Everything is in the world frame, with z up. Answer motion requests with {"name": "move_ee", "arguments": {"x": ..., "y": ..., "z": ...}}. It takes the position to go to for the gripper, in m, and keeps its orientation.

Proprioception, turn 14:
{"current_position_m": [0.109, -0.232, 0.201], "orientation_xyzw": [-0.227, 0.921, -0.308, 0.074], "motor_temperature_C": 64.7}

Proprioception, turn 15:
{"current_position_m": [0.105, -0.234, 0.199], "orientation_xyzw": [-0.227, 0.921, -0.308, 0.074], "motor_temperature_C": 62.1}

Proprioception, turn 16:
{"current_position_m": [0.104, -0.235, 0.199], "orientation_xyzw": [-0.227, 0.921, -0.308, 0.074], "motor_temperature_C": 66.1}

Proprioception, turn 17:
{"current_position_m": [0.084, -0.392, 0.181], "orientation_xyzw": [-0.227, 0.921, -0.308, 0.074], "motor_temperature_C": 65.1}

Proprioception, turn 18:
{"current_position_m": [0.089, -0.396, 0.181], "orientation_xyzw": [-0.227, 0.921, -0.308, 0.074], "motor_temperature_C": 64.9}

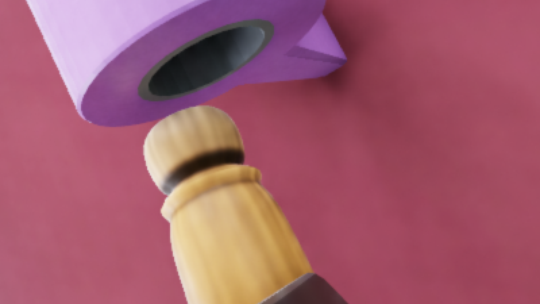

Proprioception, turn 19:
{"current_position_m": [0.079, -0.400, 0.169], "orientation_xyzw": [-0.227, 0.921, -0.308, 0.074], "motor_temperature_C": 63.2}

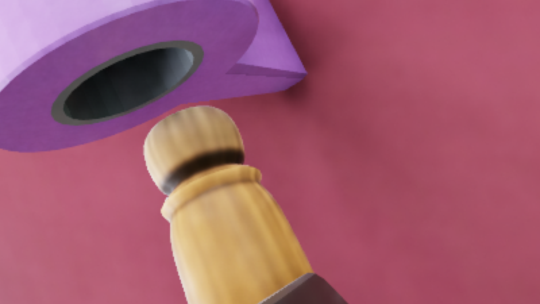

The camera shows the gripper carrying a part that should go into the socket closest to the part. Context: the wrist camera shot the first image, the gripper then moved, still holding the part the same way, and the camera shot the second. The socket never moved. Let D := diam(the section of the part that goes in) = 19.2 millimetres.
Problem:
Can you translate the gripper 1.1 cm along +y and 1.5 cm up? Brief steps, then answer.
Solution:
Now at [0.079, -0.400, 0.169]
Move by [0.000, 0.011, 0.015]
x: 0.079 + 0.000 = 0.079
y: -0.400 + 0.011 = -0.389
z: 0.169 + 0.015 = 0.184
Answer: {"name": "move_ee", "arguments": {"x": 0.079, "y": -0.389, "z": 0.184}}
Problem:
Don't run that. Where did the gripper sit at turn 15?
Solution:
[0.105, -0.234, 0.199]
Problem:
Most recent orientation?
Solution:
[-0.227, 0.921, -0.308, 0.074]
